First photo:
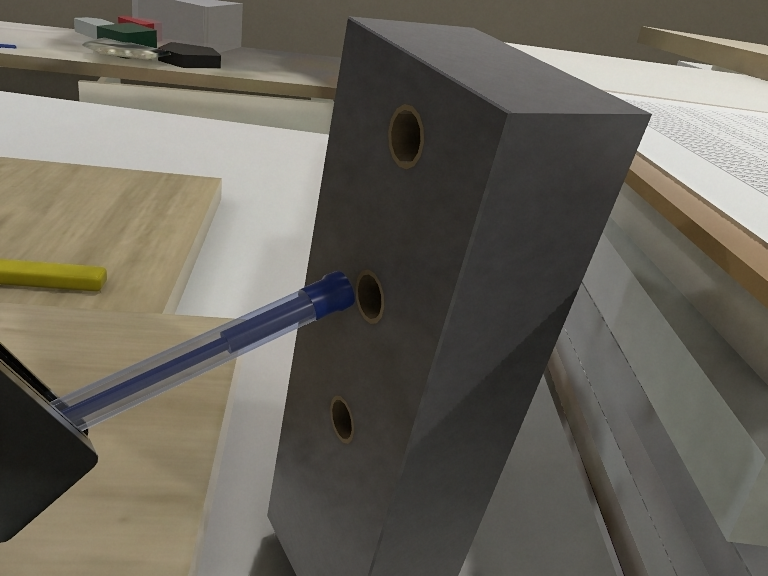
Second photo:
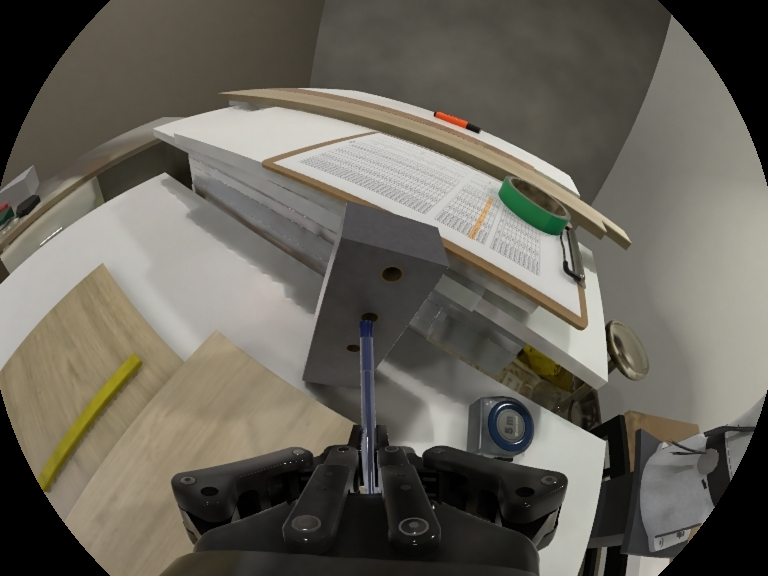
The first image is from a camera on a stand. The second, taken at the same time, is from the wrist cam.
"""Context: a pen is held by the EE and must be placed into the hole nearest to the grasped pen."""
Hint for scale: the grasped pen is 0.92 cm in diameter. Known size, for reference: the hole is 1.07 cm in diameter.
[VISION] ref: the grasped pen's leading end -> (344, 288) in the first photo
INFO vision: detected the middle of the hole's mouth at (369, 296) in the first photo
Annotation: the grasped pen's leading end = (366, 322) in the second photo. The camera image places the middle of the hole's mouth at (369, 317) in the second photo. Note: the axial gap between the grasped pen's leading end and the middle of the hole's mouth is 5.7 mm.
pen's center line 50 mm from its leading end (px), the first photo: (133, 385)
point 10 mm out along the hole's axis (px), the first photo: (331, 302)
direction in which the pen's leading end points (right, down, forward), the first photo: [0.81, -0.39, 0.44]
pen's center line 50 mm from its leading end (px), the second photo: (368, 405)
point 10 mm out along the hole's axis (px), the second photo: (369, 330)
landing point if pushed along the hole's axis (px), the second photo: (366, 315)
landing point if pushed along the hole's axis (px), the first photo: (365, 284)

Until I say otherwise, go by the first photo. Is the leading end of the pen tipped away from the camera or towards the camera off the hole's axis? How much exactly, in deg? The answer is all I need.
towards, 4.2°

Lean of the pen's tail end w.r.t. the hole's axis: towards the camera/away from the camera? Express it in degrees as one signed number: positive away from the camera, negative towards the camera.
4.2

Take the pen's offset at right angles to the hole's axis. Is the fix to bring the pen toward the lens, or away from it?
Toward the lens, 1.1 mm.

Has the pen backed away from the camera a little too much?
Yes

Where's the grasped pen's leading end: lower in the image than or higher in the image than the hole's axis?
higher

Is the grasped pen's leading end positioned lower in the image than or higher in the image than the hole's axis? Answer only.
higher

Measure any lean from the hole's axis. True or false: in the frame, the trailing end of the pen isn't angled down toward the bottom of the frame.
False

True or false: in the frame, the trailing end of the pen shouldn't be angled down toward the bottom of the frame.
True
